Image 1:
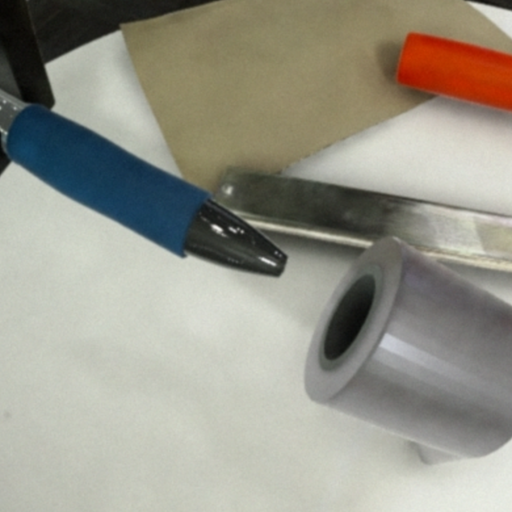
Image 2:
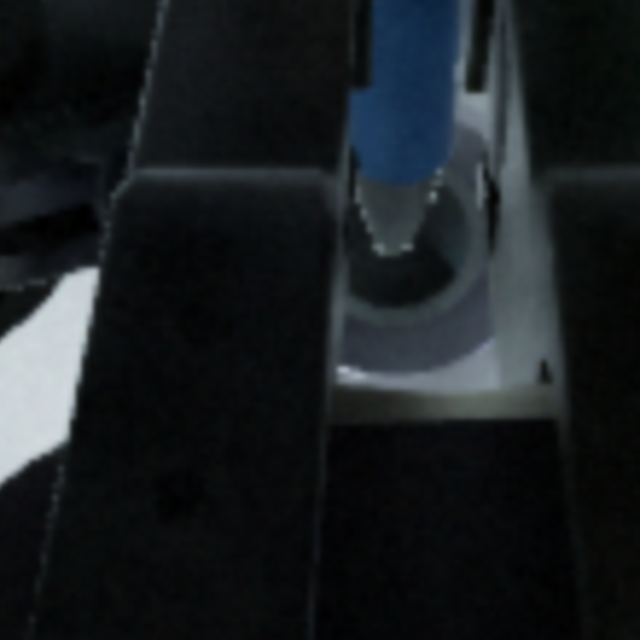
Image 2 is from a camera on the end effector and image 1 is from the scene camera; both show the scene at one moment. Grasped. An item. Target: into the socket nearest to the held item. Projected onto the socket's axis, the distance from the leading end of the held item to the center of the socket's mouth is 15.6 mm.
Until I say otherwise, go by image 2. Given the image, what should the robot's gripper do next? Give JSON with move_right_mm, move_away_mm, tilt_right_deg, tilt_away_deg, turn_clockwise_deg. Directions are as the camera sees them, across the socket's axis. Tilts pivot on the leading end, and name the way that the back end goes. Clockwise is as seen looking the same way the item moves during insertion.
{"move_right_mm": 0.2, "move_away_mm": 7.8, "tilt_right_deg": 0, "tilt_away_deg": -14, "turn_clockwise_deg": 0}
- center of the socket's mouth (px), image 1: (348, 316)
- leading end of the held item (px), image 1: (284, 267)
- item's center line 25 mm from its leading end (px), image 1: (149, 200)
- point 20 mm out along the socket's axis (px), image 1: (249, 263)
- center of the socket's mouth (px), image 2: (394, 234)
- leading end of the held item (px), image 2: (392, 240)
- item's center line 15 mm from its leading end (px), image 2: (397, 144)
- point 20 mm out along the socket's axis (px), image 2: (399, 153)
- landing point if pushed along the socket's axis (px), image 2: (389, 299)
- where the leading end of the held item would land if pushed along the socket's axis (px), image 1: (367, 312)

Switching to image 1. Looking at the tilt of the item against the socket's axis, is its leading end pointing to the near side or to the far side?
near side
